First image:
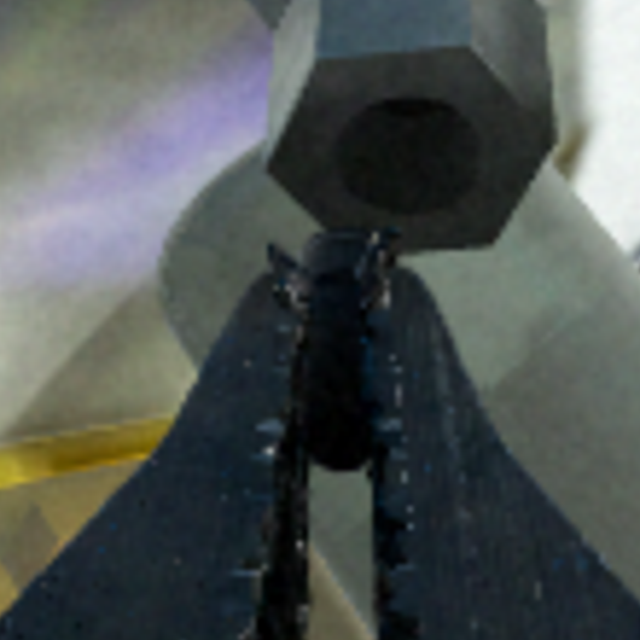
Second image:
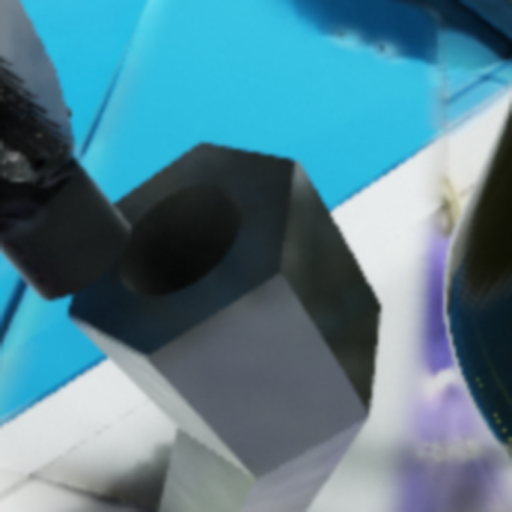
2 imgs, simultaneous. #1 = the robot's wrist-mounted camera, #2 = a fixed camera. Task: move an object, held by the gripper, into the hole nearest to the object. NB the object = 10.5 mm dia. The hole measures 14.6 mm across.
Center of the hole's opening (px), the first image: [409, 157]
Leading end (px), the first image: [346, 273]
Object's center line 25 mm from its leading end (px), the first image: [340, 422]
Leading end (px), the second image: [83, 260]
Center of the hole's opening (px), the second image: [178, 237]
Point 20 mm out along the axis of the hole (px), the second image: [56, 97]
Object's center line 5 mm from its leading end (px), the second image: [50, 219]
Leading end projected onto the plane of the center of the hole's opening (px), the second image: [136, 315]
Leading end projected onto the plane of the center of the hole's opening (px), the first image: [348, 216]

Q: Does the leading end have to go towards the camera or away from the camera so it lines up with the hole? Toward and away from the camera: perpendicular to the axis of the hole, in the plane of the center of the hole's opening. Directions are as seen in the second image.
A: Away

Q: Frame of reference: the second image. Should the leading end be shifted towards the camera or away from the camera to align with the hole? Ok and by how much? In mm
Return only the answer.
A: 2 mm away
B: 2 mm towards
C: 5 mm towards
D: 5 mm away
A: D

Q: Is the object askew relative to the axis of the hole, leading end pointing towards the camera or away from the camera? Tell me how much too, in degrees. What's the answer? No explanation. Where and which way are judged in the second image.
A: Towards, 10°

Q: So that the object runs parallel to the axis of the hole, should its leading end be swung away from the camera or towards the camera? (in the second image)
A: Away

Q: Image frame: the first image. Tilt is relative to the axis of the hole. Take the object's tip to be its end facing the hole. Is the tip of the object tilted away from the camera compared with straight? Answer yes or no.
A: yes
